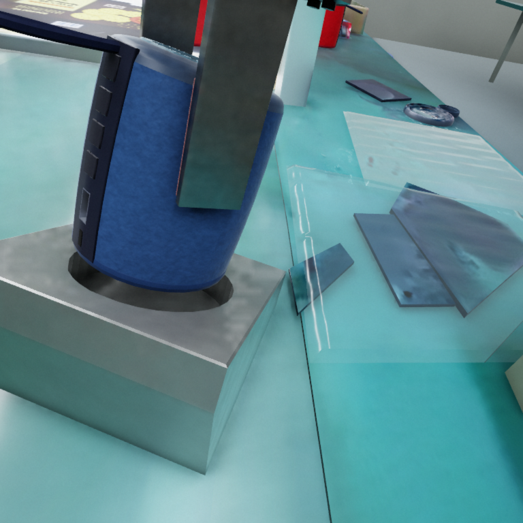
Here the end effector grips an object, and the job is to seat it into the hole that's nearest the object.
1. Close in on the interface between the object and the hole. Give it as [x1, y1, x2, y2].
[50, 100, 350, 400]
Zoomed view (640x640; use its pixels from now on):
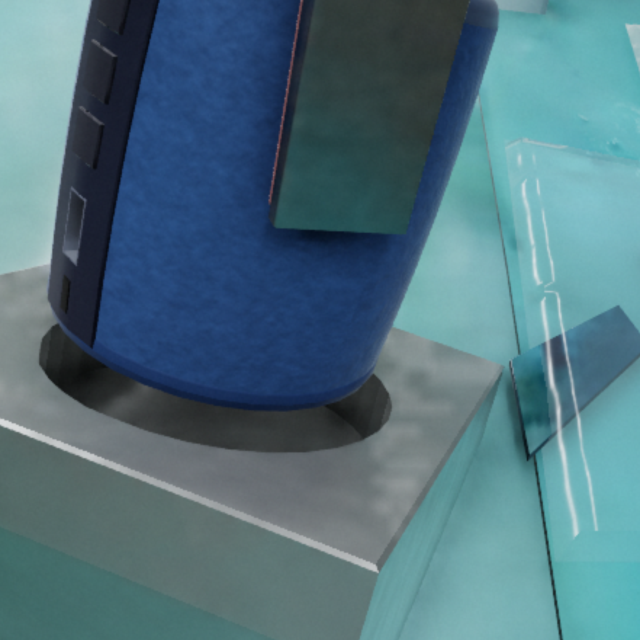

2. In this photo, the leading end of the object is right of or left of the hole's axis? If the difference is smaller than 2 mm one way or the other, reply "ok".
left

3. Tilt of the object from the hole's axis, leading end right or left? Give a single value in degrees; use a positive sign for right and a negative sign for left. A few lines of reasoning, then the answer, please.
Leading end at (220, 321)
50 mm back along its center line: (276, 115)
If it were straight, that would be at (265, 106)
The difference has a component of 12.5 px right
At about 4.89 px/mm, that's 12.5 / 4.89 = 2.6 mm
Its rear end leans asin(2.6 / 50) = 3° that way, so its leading end points left
Final answer: -3

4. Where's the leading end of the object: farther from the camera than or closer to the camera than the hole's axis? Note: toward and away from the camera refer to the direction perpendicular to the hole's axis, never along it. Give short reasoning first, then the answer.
Leading end at (220, 321), hole at (225, 368)
Gap along the axis ≈ 6.8 mm
Pushed straight in, it lands at (215, 348)
Its miss has a component of 17.6 px farther from the camera
Scale that way ≈ 1.63 px/mm
Offset = 17.6 / 1.63 = 10.8 mm
Final answer: farther

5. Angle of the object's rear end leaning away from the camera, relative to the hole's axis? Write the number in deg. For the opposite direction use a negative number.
-8

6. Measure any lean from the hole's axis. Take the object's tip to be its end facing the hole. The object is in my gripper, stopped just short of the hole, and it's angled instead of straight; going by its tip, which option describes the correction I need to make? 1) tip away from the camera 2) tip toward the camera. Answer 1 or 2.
2
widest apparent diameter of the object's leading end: 333 px
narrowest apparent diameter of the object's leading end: 149 px
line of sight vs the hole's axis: 67°
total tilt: 8°
